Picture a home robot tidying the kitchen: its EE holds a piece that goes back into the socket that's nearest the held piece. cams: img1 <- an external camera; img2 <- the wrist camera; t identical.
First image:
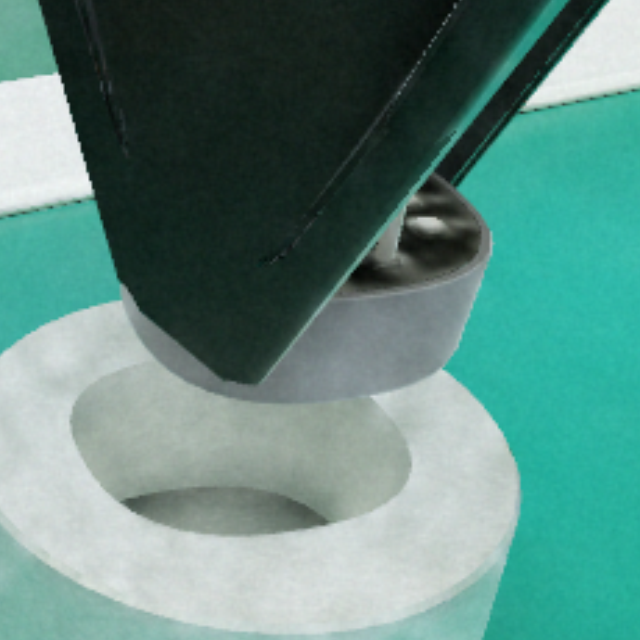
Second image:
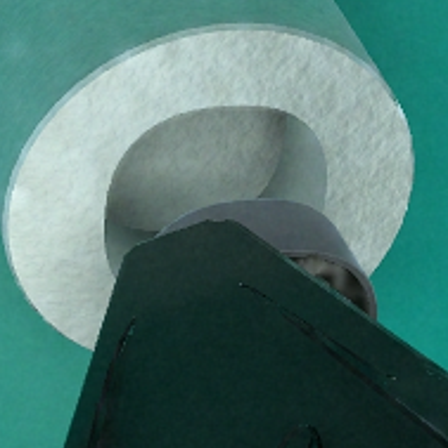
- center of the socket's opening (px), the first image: (239, 436)
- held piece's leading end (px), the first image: (285, 323)
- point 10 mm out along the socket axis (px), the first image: (255, 338)
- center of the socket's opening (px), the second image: (217, 213)
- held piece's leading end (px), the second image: (235, 293)
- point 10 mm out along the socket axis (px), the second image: (240, 268)
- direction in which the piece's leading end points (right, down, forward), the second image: [-0.28, -0.65, 0.71]
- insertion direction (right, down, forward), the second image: [-0.29, -0.64, 0.71]
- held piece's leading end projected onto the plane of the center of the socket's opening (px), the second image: (209, 228)
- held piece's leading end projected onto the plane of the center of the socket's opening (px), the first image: (265, 438)
